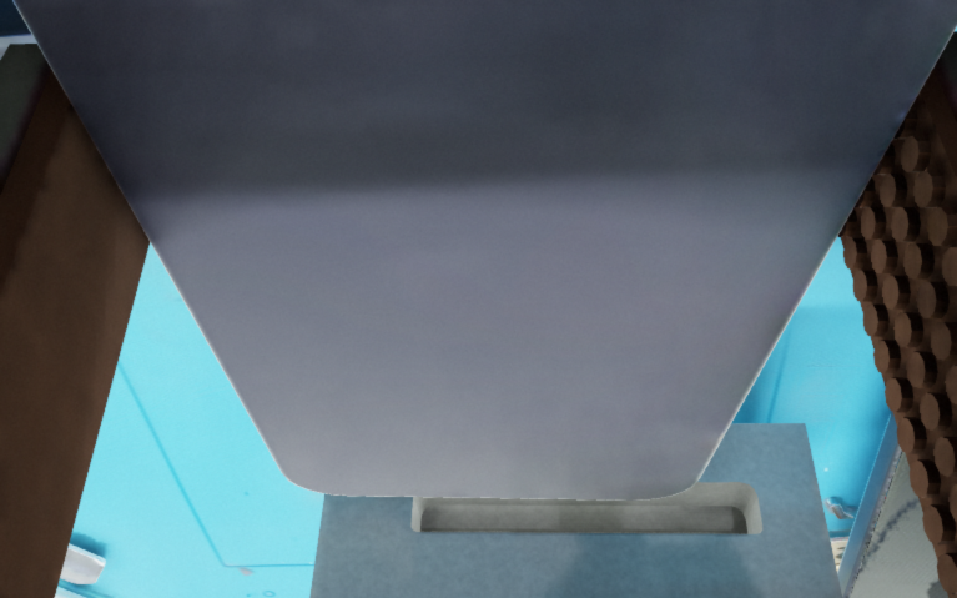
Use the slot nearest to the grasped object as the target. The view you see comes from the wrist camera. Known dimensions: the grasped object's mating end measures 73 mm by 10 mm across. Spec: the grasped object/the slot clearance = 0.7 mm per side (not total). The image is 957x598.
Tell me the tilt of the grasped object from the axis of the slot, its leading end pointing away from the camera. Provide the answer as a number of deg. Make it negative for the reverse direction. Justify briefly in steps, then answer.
Leading end at (490, 475)
50 mm back along its center line: (488, 340)
If it were straight, that would be at (468, 329)
The difference has a component of 11.1 px toward the camera
At about 6.14 px/mm, that's 11.1 / 6.14 = 1.8 mm
Its rear end leans asin(1.8 / 50) = 2° that way, so its leading end points away from the camera
Final answer: 2
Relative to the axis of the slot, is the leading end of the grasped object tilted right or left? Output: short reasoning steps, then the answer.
Leading end at (490, 475)
50 mm back along its center line: (488, 340)
If it were straight, that would be at (468, 329)
The difference has a component of 20.3 px right
At about 7.27 px/mm, that's 20.3 / 7.27 = 2.8 mm
Its rear end leans asin(2.8 / 50) = 3° that way, so its leading end points left
Final answer: left
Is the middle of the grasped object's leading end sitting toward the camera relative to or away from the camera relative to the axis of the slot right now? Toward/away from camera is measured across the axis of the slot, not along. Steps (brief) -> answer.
Leading end at (490, 475), slot at (583, 507)
Gap along the axis ≈ 27.8 mm
Pushed straight in, it lands at (498, 527)
Its miss has a component of 19.9 px toward the camera
Scale that way ≈ 4.51 px/mm
Offset = 19.9 / 4.51 = 4.4 mm
Final answer: toward
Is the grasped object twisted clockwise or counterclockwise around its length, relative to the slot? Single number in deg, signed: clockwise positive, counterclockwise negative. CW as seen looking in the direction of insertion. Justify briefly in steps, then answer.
Across its leading end, its midline runs from (323, 473) to (658, 477)
Matched to the slot, that would run from (323, 471) to (658, 479)
So it's rolled about 0°
Final answer: 0
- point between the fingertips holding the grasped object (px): (487, 54)
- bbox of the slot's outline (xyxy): [410, 481, 764, 534]
